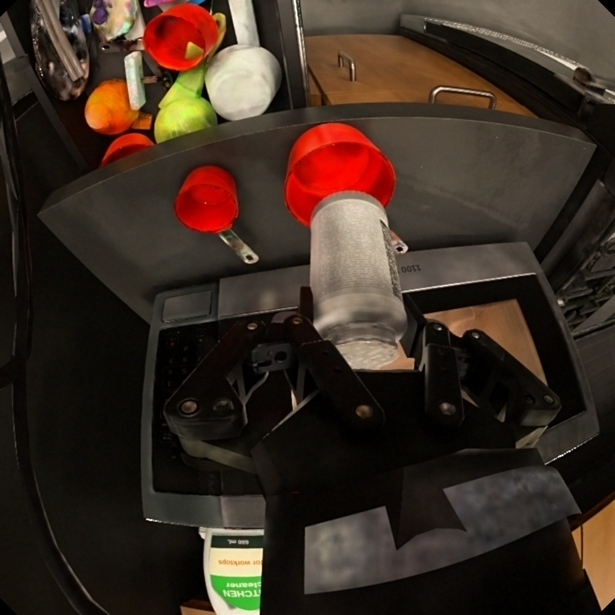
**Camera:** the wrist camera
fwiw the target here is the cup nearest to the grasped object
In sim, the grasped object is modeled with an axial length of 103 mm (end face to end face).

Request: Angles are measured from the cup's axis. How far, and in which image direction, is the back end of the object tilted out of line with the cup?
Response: 7° to the left

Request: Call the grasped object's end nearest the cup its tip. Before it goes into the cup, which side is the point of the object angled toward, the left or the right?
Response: It's angled toward the right.

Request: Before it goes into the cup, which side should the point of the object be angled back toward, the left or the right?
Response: It should be angled back toward the left.

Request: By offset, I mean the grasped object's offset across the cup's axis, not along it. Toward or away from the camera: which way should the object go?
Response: Away from the camera

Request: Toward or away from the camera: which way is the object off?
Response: Toward the camera

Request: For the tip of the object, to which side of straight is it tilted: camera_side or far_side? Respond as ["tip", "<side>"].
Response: ["tip", "far_side"]

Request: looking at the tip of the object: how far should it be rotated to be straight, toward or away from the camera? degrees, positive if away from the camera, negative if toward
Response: -4°

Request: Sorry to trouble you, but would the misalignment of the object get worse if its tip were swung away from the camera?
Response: Yes
